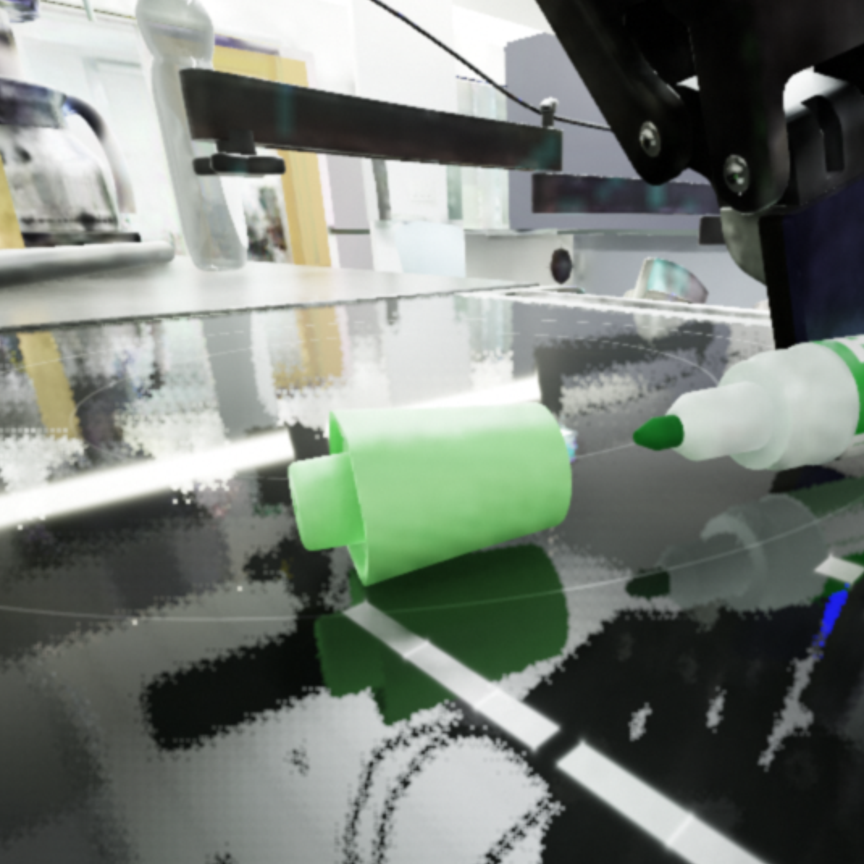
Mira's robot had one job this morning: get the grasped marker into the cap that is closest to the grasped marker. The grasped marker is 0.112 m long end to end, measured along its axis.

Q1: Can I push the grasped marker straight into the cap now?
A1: Yes. It's lined up and straight, so guide it straight in.
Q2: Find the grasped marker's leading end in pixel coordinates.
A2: [635, 438]
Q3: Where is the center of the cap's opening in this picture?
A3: [541, 465]
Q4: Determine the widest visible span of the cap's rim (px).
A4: 113
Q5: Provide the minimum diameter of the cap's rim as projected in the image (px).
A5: 47
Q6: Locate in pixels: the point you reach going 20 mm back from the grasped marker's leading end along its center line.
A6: [754, 415]
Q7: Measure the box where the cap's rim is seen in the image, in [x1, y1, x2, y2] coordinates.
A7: [518, 408, 568, 520]
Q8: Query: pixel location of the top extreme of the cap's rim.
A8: [532, 408]
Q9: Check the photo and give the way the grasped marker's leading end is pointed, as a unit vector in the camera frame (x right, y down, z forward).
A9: [-0.89, 0.20, -0.41]
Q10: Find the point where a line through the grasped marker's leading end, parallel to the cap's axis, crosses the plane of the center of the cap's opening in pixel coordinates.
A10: [544, 453]
